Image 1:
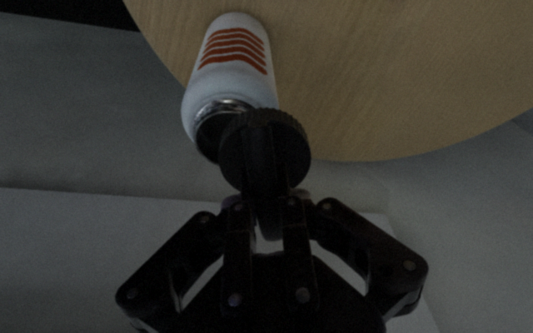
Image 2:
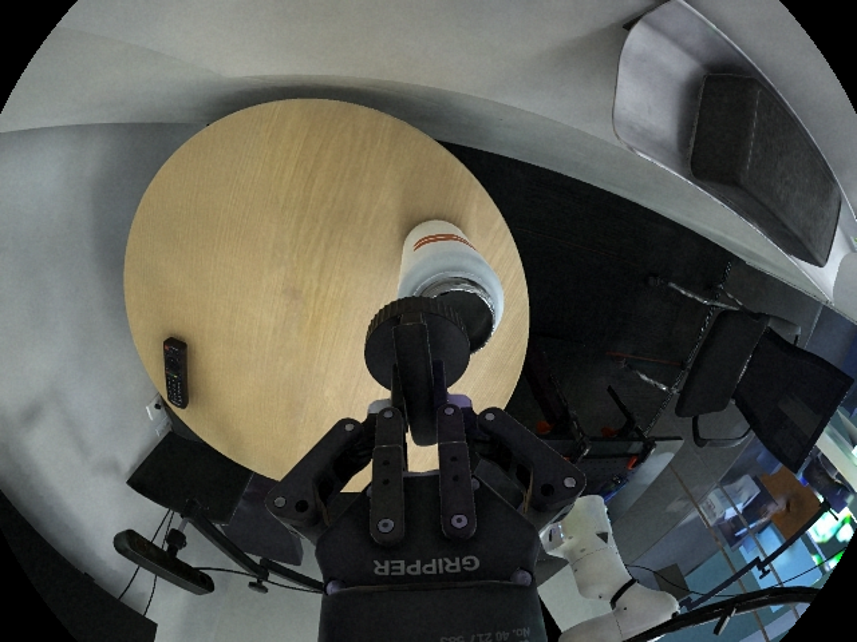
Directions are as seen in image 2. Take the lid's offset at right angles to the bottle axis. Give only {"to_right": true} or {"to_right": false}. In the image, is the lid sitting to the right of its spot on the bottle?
{"to_right": false}

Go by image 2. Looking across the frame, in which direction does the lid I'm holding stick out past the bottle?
To the left.

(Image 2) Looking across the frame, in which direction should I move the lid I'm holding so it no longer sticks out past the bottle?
To the right.

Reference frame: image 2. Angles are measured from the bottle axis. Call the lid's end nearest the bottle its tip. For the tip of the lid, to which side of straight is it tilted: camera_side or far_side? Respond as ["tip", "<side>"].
["tip", "camera_side"]

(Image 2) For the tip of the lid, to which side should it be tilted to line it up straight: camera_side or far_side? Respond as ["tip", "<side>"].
["tip", "far_side"]
